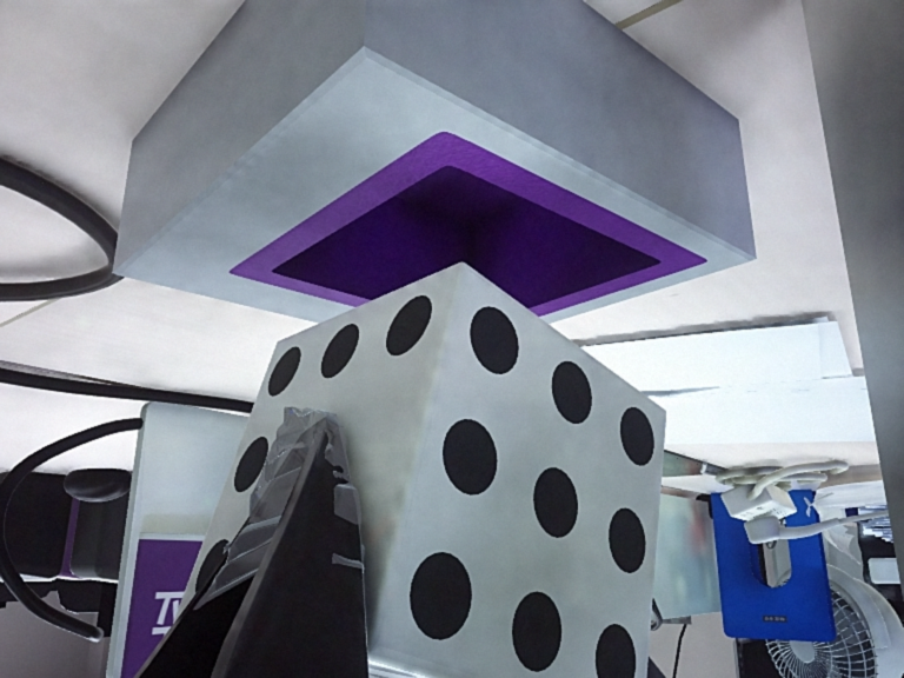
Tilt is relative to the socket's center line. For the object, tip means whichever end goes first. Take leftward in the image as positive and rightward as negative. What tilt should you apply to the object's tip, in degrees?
12°
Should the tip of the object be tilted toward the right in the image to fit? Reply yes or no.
no
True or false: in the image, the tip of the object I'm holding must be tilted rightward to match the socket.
False
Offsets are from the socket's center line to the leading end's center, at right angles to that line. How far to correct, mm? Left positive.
0.6 mm
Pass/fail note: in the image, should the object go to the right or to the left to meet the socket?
To the left
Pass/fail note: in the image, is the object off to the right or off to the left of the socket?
Off to the right
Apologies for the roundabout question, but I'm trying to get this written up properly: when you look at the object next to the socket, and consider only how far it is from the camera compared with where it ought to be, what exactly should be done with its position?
Move it farther from the camera
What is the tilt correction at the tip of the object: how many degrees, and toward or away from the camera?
11° toward the camera
